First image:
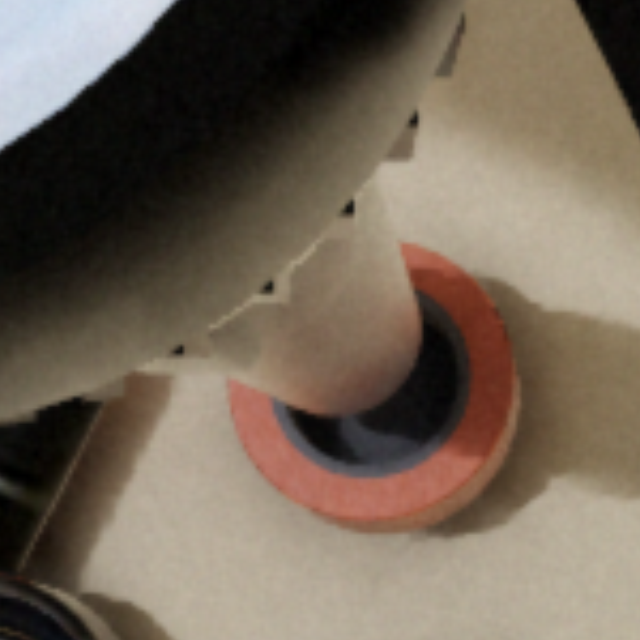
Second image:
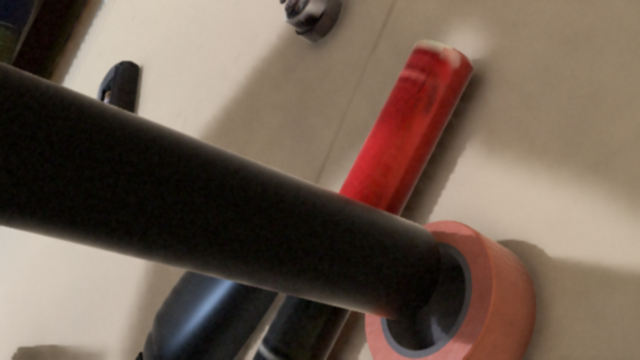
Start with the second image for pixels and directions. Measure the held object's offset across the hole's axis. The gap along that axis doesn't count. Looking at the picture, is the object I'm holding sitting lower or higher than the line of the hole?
higher
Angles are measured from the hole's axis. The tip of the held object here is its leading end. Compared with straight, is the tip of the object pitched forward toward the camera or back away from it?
The tip is pitched back away from the camera.
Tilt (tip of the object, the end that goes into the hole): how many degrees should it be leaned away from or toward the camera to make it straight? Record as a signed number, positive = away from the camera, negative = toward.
-7°
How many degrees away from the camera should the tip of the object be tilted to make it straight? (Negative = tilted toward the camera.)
-7°
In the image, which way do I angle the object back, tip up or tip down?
Tip down
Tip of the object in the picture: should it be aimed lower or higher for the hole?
lower
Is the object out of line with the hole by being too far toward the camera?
No
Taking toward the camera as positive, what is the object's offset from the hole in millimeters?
-7.2 mm
